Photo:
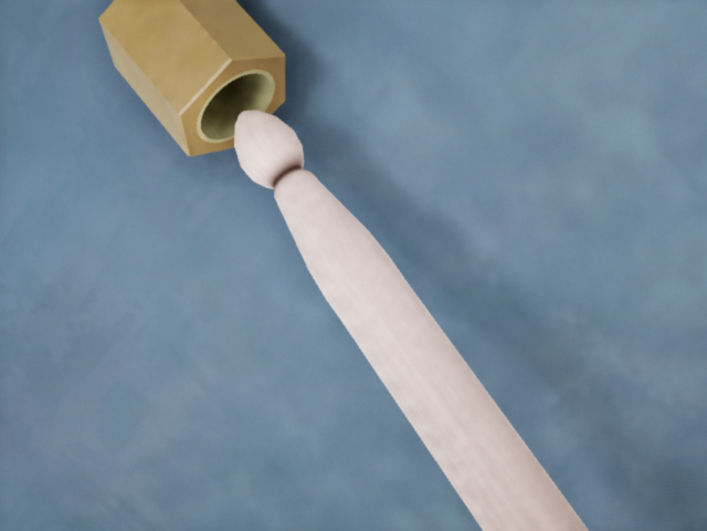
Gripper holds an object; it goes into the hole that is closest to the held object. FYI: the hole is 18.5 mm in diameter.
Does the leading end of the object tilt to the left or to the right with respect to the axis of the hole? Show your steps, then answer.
Leading end at [242, 113]
50 mm back along its center line: [370, 291]
If it were straight, that would be at [389, 282]
The difference has a component of 20.0 px to the left
At about 5.05 px/mm, that's 20.0 / 5.05 = 4.0 mm
Its back end leans asin(4.0 / 50) = 5° that way, so its leading end points to the right
So: right
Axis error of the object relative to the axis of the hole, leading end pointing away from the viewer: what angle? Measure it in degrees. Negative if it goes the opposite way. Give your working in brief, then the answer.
If it were straight, the object would be seen about 60° from end-on
It's seen about 56° from end-on
Its back end leans 60 - 56 = 4° toward the viewer, so its leading end points away from the viewer
So: 4
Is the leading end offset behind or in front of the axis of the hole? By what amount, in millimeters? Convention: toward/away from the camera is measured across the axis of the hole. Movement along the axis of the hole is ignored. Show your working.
Leading end at [242, 113], hole at [236, 107]
Gap along the axis ≈ 1.2 mm
Pushed straight in, it lands at [239, 110]
Its miss has a component of 3.8 px away from the viewer
Scale that way ≈ 2.44 px/mm
Offset = 3.8 / 2.44 = 1.6 mm
So: behind, 1.6 mm
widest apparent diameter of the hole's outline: 85 px
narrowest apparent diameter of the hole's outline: 46 px
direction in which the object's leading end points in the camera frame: [-0.55, -0.77, 0.33]
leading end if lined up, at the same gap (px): [240, 111]
